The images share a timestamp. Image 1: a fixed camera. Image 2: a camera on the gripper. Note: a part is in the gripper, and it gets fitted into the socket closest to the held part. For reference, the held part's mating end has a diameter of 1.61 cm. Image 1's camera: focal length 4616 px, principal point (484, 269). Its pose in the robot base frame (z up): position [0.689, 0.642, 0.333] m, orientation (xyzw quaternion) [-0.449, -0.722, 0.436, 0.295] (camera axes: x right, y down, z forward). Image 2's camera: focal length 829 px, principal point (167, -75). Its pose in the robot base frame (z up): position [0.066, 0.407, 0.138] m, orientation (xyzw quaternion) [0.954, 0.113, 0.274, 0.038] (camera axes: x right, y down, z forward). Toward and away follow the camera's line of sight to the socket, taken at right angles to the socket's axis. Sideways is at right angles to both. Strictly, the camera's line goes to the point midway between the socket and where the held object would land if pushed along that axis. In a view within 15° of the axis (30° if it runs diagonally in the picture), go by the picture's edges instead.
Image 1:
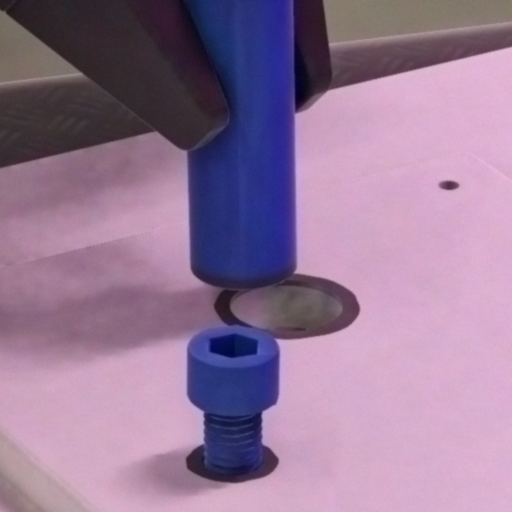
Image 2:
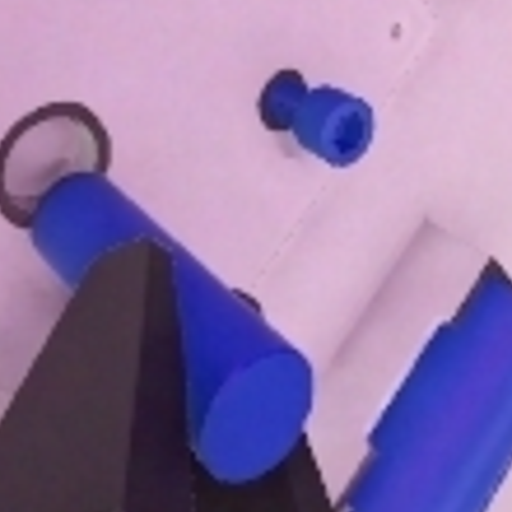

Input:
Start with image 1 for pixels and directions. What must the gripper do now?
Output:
Move the part 6.5 mm right. Then slide it straight in.
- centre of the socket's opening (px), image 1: (286, 305)
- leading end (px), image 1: (243, 268)
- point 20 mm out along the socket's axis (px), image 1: (288, 186)
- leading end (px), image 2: (74, 216)
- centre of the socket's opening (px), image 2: (52, 166)
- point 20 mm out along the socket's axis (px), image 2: (106, 218)
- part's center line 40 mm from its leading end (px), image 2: (213, 364)
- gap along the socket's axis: 6.2 mm
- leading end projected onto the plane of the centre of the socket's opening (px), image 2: (59, 200)
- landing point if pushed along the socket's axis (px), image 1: (243, 304)
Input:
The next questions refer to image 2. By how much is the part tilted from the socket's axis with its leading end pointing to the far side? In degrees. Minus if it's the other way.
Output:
-1
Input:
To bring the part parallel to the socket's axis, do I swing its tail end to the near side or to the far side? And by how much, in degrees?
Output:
near side, 1°
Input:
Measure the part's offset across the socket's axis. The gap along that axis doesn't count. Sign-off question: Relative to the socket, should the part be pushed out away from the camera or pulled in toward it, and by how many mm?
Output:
In toward the camera, 5.7 mm
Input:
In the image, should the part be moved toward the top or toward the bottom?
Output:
Top
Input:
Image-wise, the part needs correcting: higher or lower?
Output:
Higher
